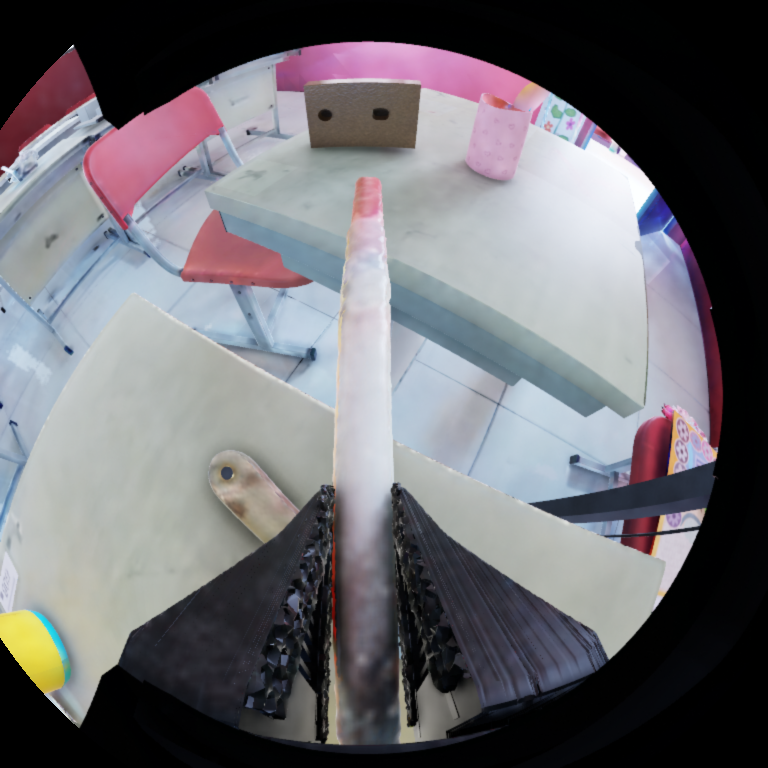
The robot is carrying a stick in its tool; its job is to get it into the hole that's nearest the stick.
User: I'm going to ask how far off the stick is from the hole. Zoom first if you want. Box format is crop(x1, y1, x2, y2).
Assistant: crop(260, 70, 470, 280)
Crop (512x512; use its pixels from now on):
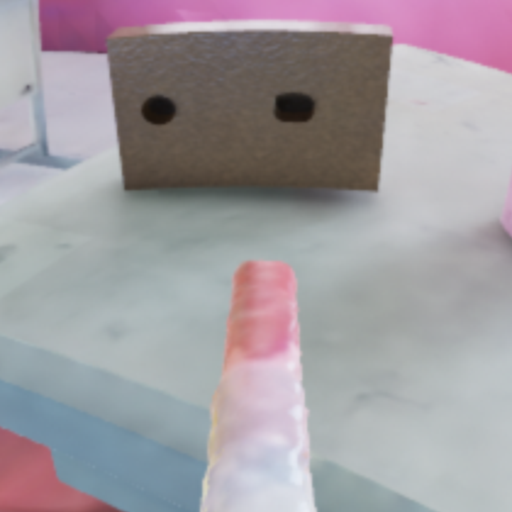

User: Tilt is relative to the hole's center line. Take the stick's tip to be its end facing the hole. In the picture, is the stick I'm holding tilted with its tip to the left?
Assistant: Yes

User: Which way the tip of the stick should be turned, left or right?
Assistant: It should be turned to the right.

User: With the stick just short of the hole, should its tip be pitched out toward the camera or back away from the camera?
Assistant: Out toward the camera

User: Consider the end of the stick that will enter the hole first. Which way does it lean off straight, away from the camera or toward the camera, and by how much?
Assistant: Away from the camera, 7°

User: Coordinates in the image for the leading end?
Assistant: [264, 282]

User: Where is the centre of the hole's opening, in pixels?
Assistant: [293, 107]

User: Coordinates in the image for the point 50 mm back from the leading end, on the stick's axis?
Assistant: [261, 359]

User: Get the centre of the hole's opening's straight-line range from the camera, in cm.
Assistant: 41.8 cm

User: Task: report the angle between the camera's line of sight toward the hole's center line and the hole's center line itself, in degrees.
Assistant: 18°

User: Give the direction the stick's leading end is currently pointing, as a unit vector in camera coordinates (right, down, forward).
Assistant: [-0.02, -0.87, 0.50]

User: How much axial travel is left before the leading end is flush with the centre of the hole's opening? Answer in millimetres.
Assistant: Can't tell exactly from this far: about 177 to 220 mm. A closer look would settle it.

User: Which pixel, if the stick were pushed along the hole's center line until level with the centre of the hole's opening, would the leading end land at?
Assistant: [292, 107]
